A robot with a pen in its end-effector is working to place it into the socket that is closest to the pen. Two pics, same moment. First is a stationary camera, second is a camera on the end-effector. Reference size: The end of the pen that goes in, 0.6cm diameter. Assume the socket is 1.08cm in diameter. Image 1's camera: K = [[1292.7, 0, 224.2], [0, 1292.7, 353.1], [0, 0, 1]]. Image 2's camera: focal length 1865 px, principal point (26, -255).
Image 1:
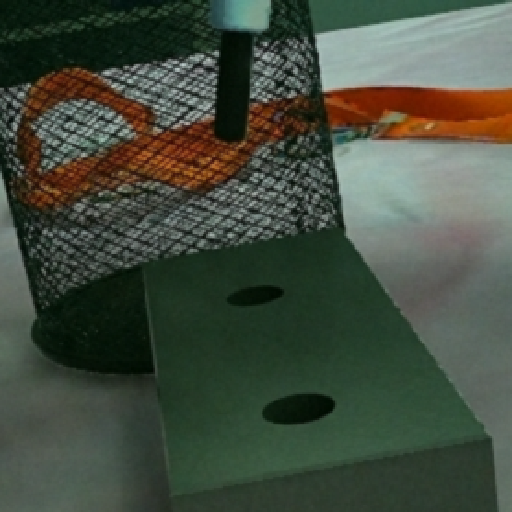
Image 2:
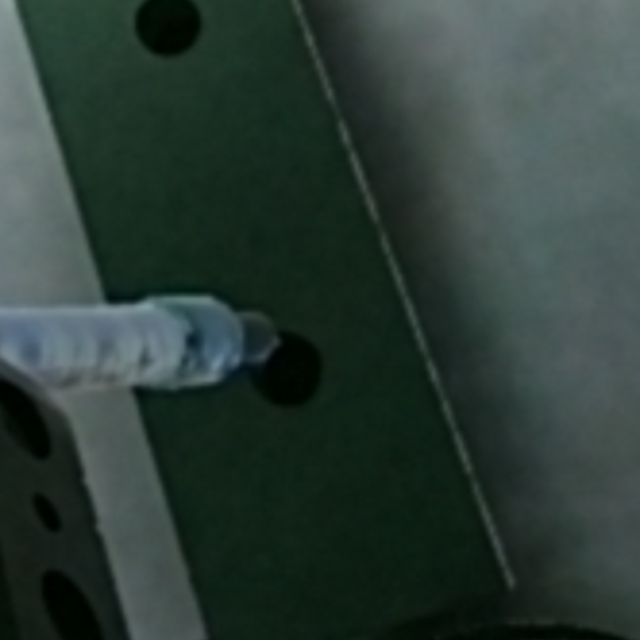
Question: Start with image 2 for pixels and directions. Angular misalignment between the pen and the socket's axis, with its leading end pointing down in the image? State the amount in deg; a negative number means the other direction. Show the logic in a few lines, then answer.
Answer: Leading end at (257, 336)
50 mm back along its center line: (110, 346)
If it were straight, that would be at (204, 301)
The difference has a component of 41.7 px down in the image
At about 9.39 px/mm, that's 41.7 / 9.39 = 4.4 mm
Its back end leans asin(4.4 / 50) = 5° that way, so its leading end points up in the image
=> -5
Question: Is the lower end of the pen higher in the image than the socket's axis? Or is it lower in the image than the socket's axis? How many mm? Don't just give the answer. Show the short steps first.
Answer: Leading end at (257, 336), socket at (284, 368)
Gap along the axis ≈ 29.8 mm
Pushed straight in, it lands at (281, 351)
Its miss has a component of 17.2 px up in the image
Scale that way ≈ 7.06 px/mm
Offset = 17.2 / 7.06 = 2.4 mm
=> 2.4 mm higher
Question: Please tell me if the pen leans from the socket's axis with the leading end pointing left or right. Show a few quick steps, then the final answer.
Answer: Leading end at (257, 336)
50 mm back along its center line: (110, 346)
If it were straight, that would be at (204, 301)
The difference has a component of 96.8 px left
At about 8.89 px/mm, that's 96.8 / 8.89 = 10.9 mm
Its back end leans asin(10.9 / 50) = 13° that way, so its leading end points right
=> Right
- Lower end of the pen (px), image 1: (229, 141)
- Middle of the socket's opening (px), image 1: (254, 295)
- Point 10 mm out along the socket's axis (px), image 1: (246, 244)
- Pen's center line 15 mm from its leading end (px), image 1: (236, 54)
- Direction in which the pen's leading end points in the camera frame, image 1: [-0.08, 0.95, 0.31]
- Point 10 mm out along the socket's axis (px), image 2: (277, 364)
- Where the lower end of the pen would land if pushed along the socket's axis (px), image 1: (254, 300)
